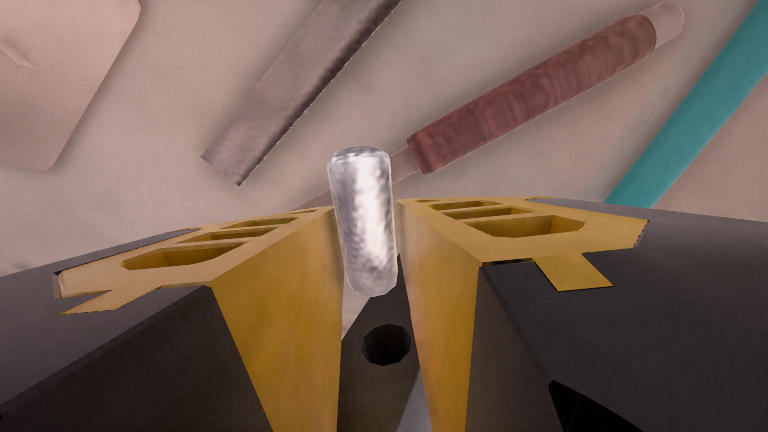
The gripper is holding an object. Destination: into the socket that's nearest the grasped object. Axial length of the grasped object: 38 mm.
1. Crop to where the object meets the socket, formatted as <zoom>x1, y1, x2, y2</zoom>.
<zoom>150, 50, 500, 400</zoom>
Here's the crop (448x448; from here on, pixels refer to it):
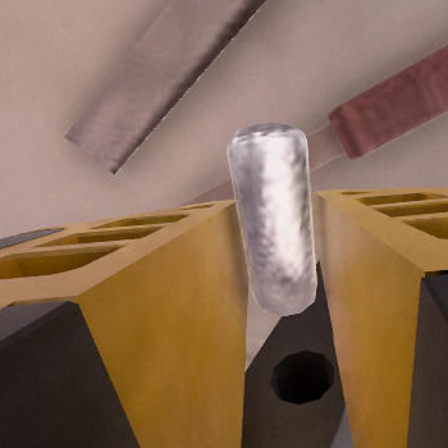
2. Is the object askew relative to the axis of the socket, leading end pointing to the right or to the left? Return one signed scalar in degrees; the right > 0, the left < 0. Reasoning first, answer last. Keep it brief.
Leading end at (286,298)
30 mm back along its center line: (270,172)
If it were straight, that would be at (257,169)
The difference has a component of 12.1 px to the right
At about 5.58 px/mm, that's 12.1 / 5.58 = 2.2 mm
Its tail end leans asin(2.2 / 30) = 4° that way, so its leading end points to the left
=> -4
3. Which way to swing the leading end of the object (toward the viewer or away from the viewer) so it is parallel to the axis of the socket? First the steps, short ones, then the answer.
Leading end at (286,298)
30 mm back along its center line: (270,172)
If it were straight, that would be at (257,169)
The difference has a component of 4.5 px toward the viewer
At about 1.94 px/mm, that's 4.5 / 1.94 = 2.3 mm
Its tail end leans asin(2.3 / 30) = 4° that way, so its leading end points away from the viewer
=> Toward
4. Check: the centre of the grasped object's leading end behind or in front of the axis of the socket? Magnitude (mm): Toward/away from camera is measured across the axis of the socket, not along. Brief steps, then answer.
Leading end at (286,298), socket at (302,375)
Gap along the axis ≈ 18.0 mm
Pushed straight in, it lands at (299,358)
Its miss has a component of 17.6 px away from the viewer
Scale that way ≈ 3.41 px/mm
Offset = 17.6 / 3.41 = 5.2 mm
=> Behind, 5.2 mm
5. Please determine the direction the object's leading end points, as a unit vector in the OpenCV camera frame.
[0.08, 0.86, 0.51]
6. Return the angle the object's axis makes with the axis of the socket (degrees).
6°
